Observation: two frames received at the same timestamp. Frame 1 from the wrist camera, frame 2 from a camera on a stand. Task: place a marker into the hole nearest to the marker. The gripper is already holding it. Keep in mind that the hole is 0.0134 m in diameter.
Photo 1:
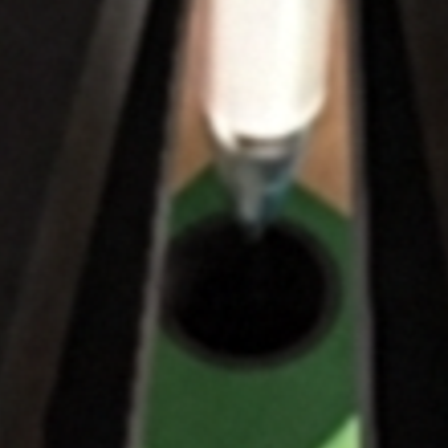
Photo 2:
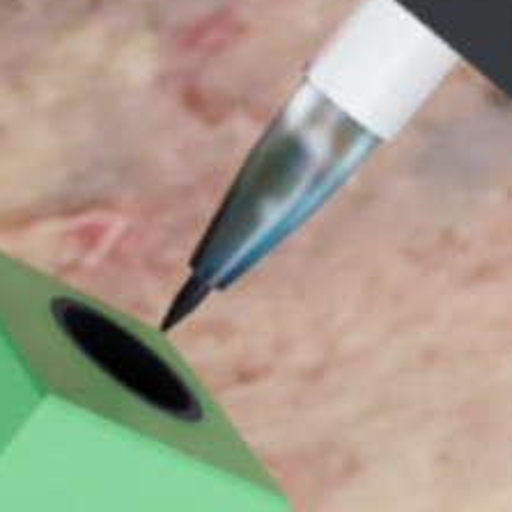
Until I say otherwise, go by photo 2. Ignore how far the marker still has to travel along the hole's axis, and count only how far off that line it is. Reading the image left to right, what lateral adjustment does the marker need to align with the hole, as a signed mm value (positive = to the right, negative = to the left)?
-0.8 mm
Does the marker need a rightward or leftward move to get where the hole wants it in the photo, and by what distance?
Leftward, 0.8 mm
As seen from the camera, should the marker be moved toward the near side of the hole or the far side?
near
